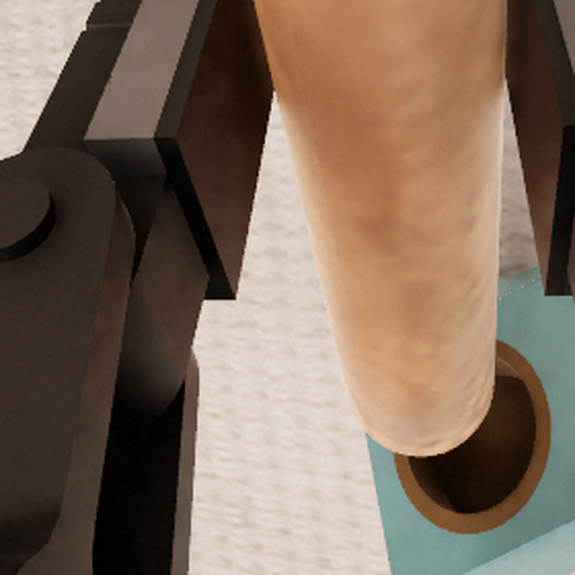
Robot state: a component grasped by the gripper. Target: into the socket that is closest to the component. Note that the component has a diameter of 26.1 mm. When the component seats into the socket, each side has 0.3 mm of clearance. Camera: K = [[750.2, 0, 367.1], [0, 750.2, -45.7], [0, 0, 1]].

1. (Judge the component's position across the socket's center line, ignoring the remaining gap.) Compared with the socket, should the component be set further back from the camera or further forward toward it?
Further forward
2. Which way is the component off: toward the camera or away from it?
Away from the camera, 2 mm.
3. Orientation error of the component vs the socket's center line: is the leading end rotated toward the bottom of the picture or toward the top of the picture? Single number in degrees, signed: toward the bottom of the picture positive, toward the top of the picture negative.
18
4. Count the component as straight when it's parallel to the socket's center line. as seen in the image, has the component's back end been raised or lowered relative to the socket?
it's been raised.
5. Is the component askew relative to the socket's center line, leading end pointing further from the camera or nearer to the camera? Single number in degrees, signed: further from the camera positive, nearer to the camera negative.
19
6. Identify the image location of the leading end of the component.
(418, 373)
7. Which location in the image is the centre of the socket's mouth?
(468, 426)
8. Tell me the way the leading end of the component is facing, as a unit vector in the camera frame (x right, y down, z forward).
[0.09, 0.79, 0.60]
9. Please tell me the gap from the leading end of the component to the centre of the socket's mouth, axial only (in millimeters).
20
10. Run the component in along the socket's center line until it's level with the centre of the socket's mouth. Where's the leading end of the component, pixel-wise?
(467, 411)
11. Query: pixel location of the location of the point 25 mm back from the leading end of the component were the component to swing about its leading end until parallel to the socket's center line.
(344, 316)
